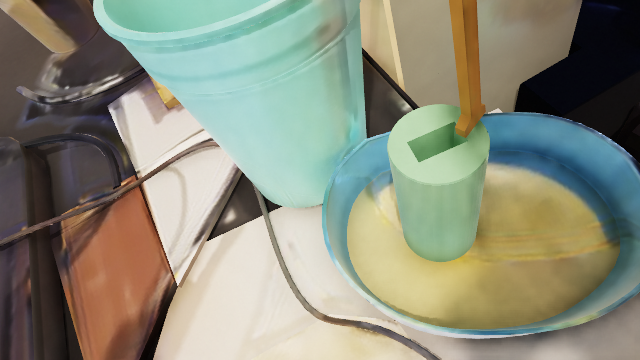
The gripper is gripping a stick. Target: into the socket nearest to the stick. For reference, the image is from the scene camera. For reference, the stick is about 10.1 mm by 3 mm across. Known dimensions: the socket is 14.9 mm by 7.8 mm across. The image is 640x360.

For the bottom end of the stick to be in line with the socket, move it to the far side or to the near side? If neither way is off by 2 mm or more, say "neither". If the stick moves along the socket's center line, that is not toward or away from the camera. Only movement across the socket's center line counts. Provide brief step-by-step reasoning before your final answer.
Lower end at (470, 122), socket at (436, 141)
Gap along the axis ≈ 2.6 mm
Pushed straight in, it lands at (470, 128)
Its miss has a component of 13.0 px to the far side
Scale that way ≈ 2.89 px/mm
Offset = 13.0 / 2.89 = 4.5 mm
Answer: near side
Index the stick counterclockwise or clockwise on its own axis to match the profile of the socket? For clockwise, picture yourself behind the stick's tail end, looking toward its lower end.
clockwise
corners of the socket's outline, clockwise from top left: (406, 142), (454, 121), (468, 140), (418, 162)
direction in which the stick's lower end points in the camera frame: [0.34, 0.50, 0.80]
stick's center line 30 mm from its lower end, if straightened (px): (478, 35)
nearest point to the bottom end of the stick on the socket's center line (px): (436, 136)
